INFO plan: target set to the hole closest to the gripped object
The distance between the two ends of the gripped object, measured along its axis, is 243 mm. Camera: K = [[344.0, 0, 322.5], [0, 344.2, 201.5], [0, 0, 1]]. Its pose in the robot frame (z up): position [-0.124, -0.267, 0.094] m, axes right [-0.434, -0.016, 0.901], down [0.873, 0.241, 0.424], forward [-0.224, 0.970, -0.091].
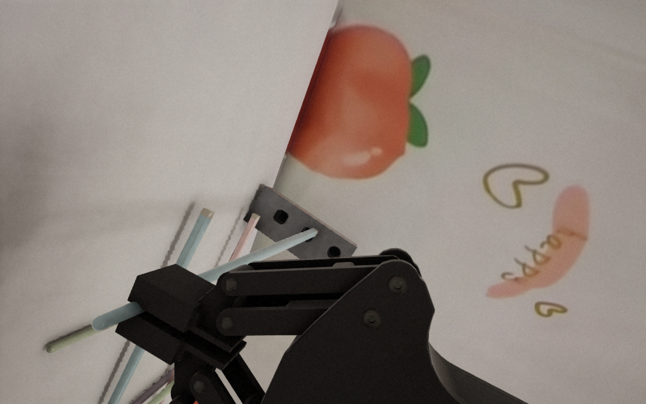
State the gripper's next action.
Tilt the gripped object's tail end 6° to the right and 2° toward the top of the picture, pivoting on its leading end. Shift the gripped object 7 mm to the left and 3 mm toward the bottom of the picture. Then slide it straight in.

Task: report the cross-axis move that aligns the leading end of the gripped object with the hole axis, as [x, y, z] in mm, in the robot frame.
[5.5, 1.3, -5.3]

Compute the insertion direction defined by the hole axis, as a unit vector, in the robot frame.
[-0.23, 0.97, 0.00]

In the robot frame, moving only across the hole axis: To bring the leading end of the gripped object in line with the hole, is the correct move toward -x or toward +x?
+x

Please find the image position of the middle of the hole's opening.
(307, 234)

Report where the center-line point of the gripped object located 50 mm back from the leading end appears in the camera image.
(299, 238)

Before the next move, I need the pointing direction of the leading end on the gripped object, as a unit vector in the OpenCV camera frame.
[0.19, -0.01, 0.98]

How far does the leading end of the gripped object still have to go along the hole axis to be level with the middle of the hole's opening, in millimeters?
Hard to tell when looking along the axis: about 0 to 19 mm. A look from the side would settle it.

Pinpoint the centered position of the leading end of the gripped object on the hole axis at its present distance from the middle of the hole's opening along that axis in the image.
(306, 235)

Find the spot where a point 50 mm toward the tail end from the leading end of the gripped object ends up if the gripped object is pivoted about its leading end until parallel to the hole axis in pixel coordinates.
(306, 235)

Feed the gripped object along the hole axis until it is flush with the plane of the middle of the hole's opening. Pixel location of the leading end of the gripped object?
(314, 231)
